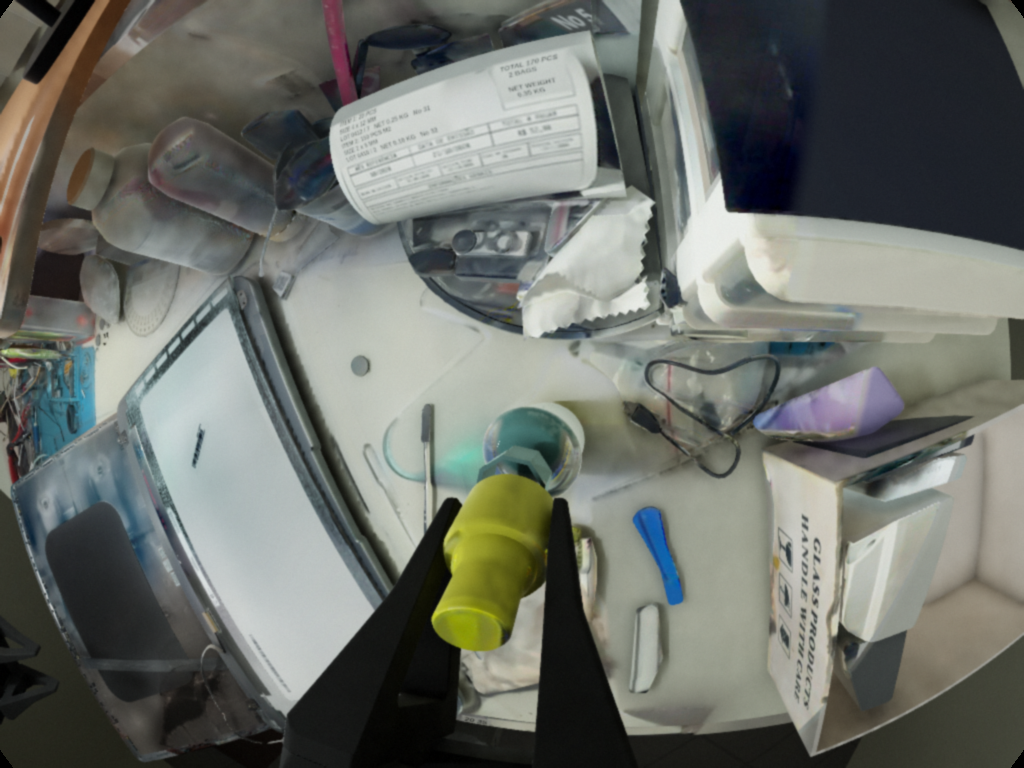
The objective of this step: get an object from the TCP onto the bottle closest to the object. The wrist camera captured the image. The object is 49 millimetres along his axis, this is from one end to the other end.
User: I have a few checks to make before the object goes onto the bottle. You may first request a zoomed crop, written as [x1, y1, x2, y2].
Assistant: [380, 360, 660, 640]
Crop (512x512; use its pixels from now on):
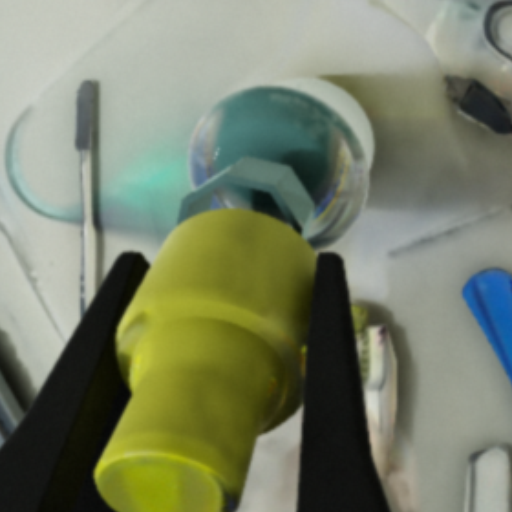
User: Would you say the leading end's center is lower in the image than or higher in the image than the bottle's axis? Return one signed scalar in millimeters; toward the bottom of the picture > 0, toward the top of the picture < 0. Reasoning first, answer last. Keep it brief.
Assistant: Leading end at (242, 282), bottle at (236, 239)
Gap along the axis ≈ 10.2 mm
Pushed straight on, it lands at (252, 265)
Its miss has a component of 25.9 px toward the bottom of the picture
Scale that way ≈ 5.41 px/mm
Offset = 25.9 / 5.41 = 4.8 mm
Answer: 4.8
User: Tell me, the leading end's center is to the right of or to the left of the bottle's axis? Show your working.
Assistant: Leading end at (242, 282), bottle at (236, 239)
Gap along the axis ≈ 10.2 mm
Pushed straight on, it lands at (252, 265)
Its miss has a component of 16.3 px right
Scale that way ≈ 5.58 px/mm
Offset = 16.3 / 5.58 = 2.9 mm
Answer: right
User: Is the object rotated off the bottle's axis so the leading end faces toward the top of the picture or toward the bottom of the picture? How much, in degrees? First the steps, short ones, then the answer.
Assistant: Leading end at (242, 282)
30 mm back along its center line: (200, 398)
If it were straight, that would be at (199, 348)
The difference has a component of 52.7 px toward the bottom of the picture
At about 6.8 px/mm, that's 52.7 / 6.8 = 7.8 mm
Its rear end leans asin(7.8 / 30) = 15° that way, so its leading end points toward the top of the picture
Answer: up, 15°
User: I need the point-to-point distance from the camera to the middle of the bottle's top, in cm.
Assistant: 14.1 cm
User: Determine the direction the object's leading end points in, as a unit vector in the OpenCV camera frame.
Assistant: [0.18, -0.26, 0.95]
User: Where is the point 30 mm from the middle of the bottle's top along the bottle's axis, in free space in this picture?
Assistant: (195, 289)
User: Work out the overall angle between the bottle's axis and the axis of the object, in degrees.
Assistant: 15°
